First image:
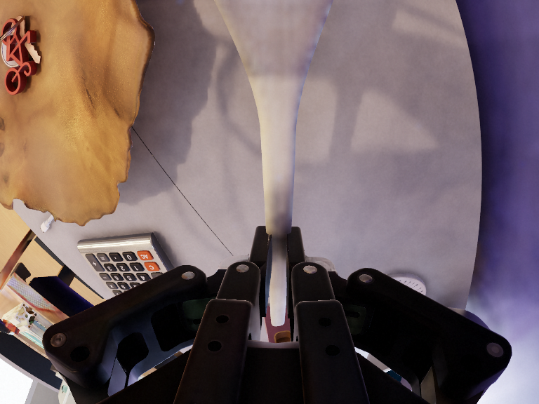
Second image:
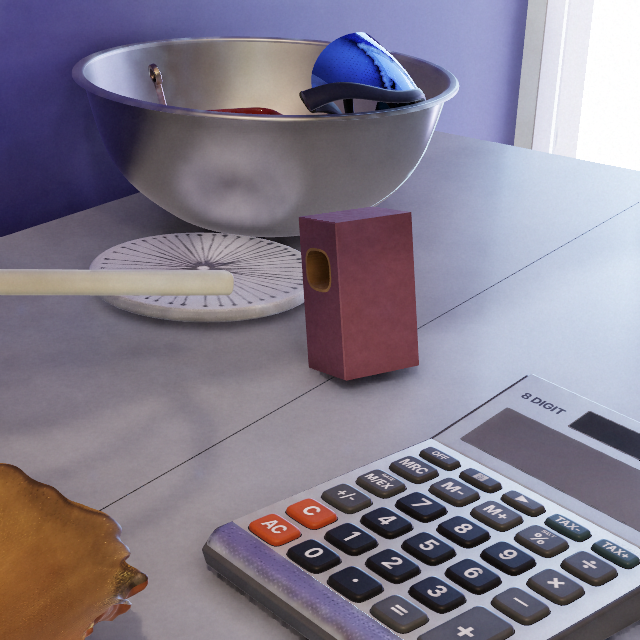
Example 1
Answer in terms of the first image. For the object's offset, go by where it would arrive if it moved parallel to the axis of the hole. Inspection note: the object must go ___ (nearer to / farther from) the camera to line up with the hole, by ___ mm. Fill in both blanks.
Farther from, 3.1 mm

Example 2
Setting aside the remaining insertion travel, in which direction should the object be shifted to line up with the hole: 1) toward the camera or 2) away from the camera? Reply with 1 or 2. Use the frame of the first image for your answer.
2

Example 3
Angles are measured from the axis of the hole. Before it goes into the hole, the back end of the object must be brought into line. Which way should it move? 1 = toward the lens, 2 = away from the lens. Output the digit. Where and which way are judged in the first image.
2

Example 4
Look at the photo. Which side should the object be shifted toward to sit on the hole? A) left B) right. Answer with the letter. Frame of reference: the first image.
B

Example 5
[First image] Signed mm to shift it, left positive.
-5.8 mm

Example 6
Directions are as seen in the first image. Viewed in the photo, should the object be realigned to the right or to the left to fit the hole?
Right
